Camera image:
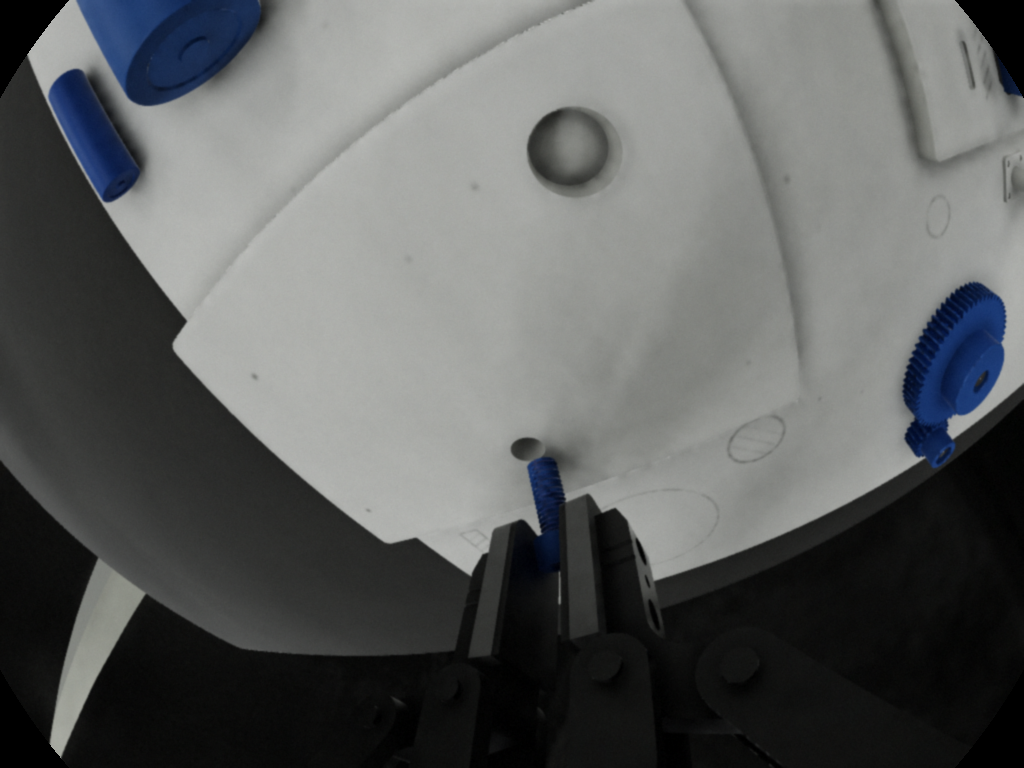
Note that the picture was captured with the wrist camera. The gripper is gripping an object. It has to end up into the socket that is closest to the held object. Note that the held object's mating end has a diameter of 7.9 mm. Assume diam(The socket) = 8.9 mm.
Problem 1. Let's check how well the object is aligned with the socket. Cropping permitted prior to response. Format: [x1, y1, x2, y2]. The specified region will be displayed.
[450, 400, 600, 550]
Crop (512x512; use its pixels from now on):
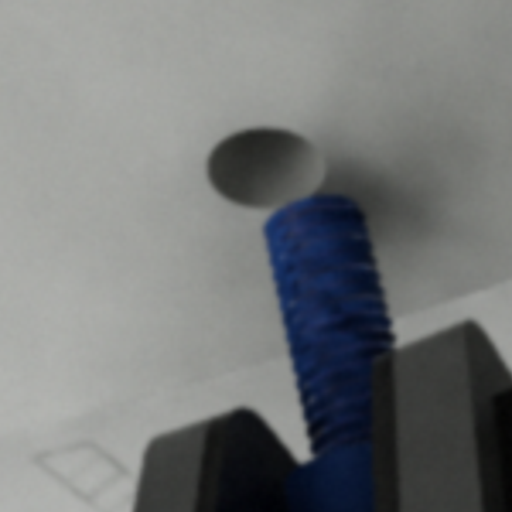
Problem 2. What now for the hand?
Swing the object's rear end 11° left and 15° toward the camera, pivoting on its leading end. Shift the object 4 mm left and 2 mm toward the camera. Then slide it straight in.
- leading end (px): [313, 219]
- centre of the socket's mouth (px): [265, 170]
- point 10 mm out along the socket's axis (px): [264, 269]
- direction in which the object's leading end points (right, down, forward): [-0.16, -0.77, 0.61]
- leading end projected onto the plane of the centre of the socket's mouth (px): [313, 186]
